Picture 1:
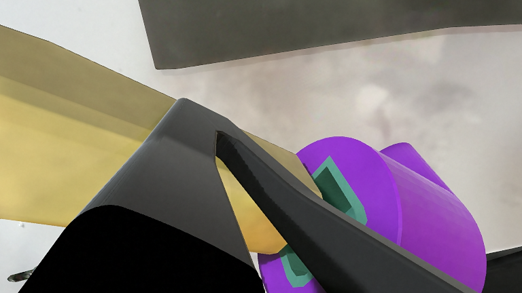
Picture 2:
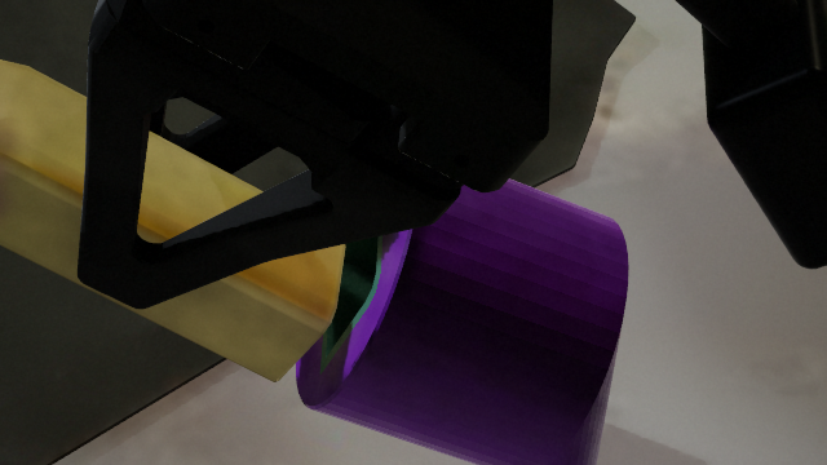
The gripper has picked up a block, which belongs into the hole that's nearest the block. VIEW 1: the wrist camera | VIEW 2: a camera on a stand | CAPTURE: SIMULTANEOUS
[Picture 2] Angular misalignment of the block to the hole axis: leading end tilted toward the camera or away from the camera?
away
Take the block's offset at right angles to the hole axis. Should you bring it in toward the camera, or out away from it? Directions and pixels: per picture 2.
In toward the camera
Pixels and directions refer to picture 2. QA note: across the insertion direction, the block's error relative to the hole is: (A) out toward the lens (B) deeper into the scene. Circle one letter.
B
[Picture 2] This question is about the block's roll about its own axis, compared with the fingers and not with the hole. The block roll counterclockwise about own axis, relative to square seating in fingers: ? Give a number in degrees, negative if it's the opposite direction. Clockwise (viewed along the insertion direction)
-1
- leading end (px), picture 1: [285, 206]
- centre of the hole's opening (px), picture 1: [311, 222]
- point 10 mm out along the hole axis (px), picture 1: [287, 214]
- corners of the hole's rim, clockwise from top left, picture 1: [326, 166], [362, 223], [295, 283], [275, 221]
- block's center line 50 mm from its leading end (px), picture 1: [134, 163]
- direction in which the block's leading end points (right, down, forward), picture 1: [0.72, 0.32, 0.61]
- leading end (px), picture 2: [314, 305]
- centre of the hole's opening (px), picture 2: [353, 272]
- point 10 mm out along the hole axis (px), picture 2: [307, 255]
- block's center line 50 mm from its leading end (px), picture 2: [94, 191]
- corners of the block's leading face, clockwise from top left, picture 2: [350, 228], [337, 322], [278, 384], [294, 290]
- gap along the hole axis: 4.3 mm
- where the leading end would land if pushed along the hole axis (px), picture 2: [334, 312]
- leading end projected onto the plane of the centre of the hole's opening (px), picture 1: [295, 209]
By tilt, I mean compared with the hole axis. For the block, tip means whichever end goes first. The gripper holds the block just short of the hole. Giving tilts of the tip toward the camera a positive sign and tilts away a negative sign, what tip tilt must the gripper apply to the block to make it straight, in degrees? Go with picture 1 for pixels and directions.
+8°
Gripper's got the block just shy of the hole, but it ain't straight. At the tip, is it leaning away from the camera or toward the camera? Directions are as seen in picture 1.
Away
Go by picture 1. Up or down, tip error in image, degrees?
Up 2°
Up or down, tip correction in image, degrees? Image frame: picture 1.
Down 2°
